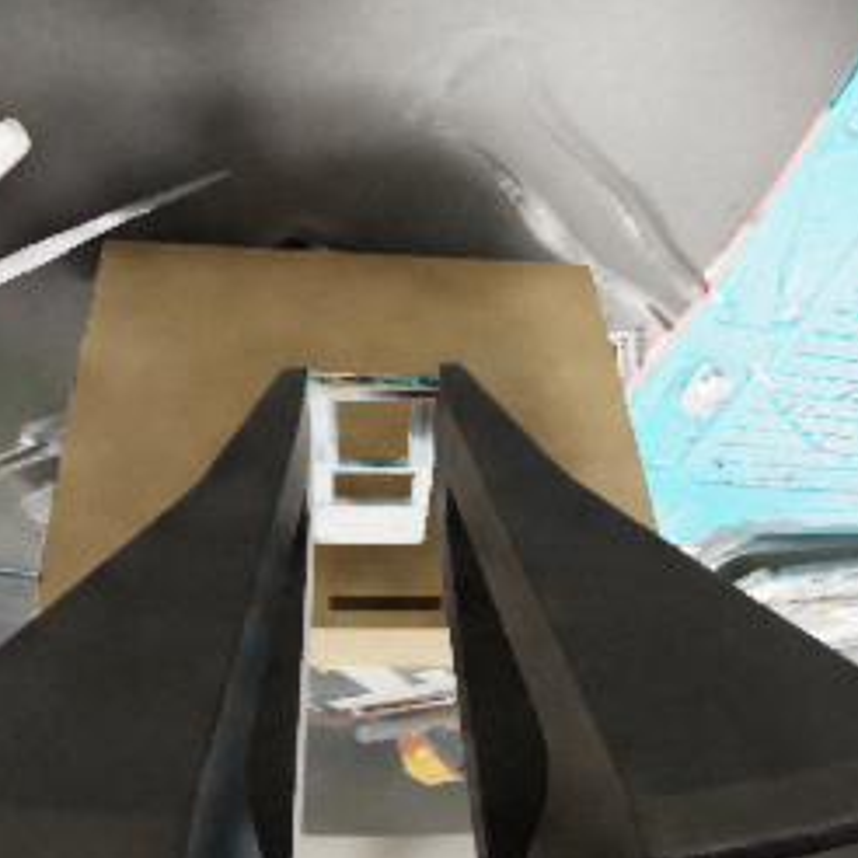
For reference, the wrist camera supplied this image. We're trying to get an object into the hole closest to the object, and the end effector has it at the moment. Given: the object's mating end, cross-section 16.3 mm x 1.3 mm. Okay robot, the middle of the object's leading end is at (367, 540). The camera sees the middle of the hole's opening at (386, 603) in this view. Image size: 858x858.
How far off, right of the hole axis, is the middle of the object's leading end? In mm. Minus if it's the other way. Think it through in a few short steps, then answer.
Leading end at (367, 540), hole at (386, 603)
Gap along the axis ≈ 11.8 mm
Pushed straight in, it lands at (358, 576)
Its miss has a component of 33.9 px left
Scale that way ≈ 6.44 px/mm
Offset = 33.9 / 6.44 = 5.3 mm
Answer: -5.3

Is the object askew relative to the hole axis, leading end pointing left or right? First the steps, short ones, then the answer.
Leading end at (367, 540)
30 mm back along its center line: (376, 418)
If it were straight, that would be at (394, 423)
The difference has a component of 19.1 px left
At about 8.14 px/mm, that's 19.1 / 8.14 = 2.3 mm
Its rear end leans asin(2.3 / 30) = 4° that way, so its leading end points right
Answer: right

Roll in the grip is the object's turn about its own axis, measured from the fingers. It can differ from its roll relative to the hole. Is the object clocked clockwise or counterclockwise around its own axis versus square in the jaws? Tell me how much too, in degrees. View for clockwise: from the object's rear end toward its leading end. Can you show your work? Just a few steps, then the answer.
Across its leading end, its midline runs from (313, 539) to (420, 541)
Square in the fingers, that would run from (313, 540) to (420, 540)
So it's rolled about 1° clockwise
Answer: 1 degree clockwise

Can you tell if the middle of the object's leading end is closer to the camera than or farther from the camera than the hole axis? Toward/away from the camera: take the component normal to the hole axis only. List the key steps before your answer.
Leading end at (367, 540), hole at (386, 603)
Gap along the axis ≈ 11.8 mm
Pushed straight in, it lands at (358, 576)
Its miss has a component of 19.8 px farther from the camera
Scale that way ≈ 5.62 px/mm
Offset = 19.8 / 5.62 = 3.5 mm
Answer: farther

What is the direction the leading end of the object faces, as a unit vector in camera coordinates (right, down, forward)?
[-0.03, 0.76, 0.65]

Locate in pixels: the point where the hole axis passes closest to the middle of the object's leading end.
(396, 569)
